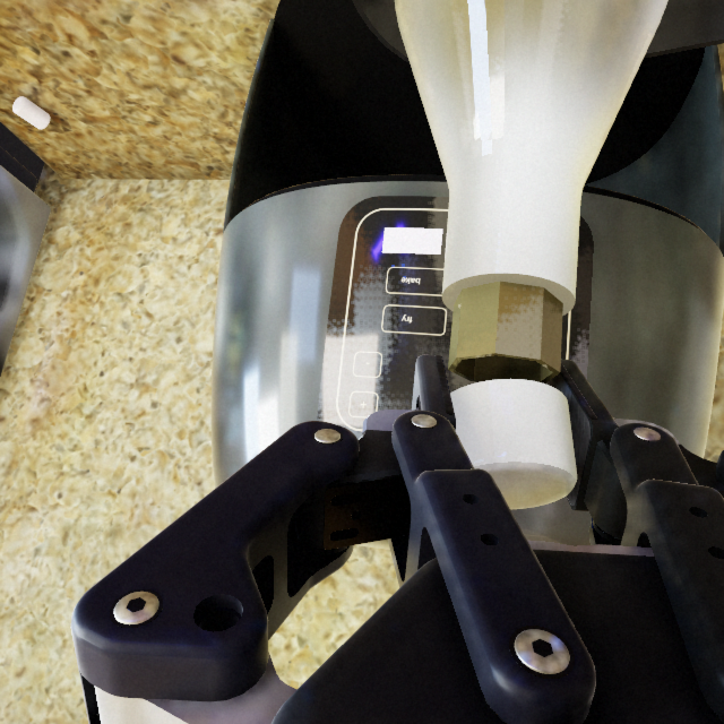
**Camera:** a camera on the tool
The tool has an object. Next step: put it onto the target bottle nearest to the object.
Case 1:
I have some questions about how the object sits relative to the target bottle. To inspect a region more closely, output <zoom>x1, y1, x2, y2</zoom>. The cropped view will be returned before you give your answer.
<zoom>410, 280, 660, 530</zoom>
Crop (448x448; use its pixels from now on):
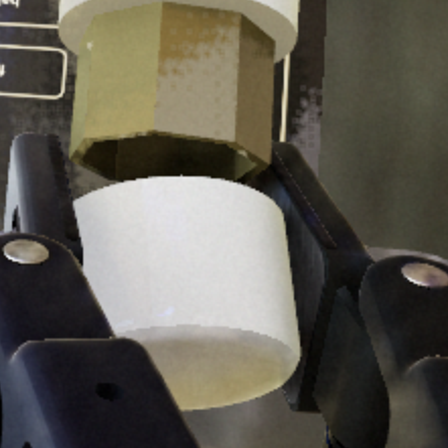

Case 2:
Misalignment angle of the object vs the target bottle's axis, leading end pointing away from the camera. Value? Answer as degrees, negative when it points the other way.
13

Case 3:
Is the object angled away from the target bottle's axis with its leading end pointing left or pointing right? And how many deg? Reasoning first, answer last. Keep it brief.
Leading end at (164, 233)
10 mm back along its center line: (170, 302)
If it were straight, that would be at (159, 307)
The difference has a component of 10.5 px right
At about 7.88 px/mm, that's 10.5 / 7.88 = 1.3 mm
Its tail end leans asin(1.3 / 10) = 7° that way, so its leading end points left
Answer: Left, 7°

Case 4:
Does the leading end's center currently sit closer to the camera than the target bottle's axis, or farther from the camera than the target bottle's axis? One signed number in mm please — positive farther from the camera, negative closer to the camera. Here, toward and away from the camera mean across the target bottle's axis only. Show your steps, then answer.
Leading end at (164, 233), target bottle at (167, 162)
Gap along the axis ≈ 7.1 mm
Pushed straight on, it lands at (167, 182)
Its miss has a component of 20.3 px farther from the camera
Scale that way ≈ 2.15 px/mm
Offset = 20.3 / 2.15 = 9.4 mm
Answer: 9.4

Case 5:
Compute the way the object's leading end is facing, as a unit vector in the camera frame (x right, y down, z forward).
[0.04, -0.85, 0.52]

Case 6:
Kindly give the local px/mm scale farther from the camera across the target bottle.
2.3

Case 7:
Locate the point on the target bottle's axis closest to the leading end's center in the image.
(163, 215)
